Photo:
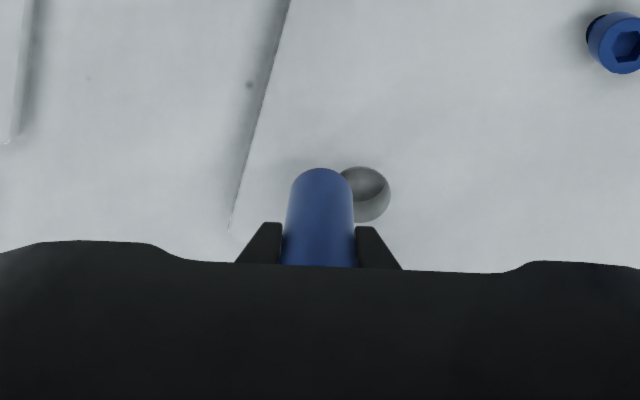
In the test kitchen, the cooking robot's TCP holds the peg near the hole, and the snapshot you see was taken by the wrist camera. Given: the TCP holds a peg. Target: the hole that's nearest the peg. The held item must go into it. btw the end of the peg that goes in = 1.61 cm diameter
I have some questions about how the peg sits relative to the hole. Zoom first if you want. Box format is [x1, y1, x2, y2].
[190, 70, 450, 330]
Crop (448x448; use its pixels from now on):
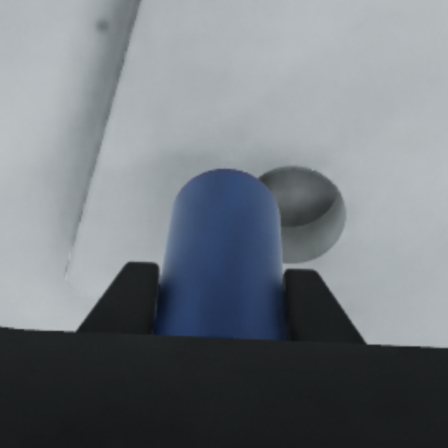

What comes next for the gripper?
Shift the peg 10 mm right and 6 mm away from the camera. Then slide it straight in.

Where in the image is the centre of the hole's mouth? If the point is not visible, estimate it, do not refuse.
(292, 216)

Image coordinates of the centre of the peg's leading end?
(225, 218)

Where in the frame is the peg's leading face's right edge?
(280, 218)

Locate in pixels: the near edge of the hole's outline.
(292, 166)

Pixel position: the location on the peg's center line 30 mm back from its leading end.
(219, 314)

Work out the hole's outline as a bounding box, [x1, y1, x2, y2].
[239, 166, 345, 263]

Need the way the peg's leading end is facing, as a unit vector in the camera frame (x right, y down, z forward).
[0.02, -0.40, 0.92]

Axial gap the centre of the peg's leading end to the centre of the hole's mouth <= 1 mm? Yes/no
no

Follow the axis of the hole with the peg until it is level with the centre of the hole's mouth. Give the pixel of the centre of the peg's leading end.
(227, 184)
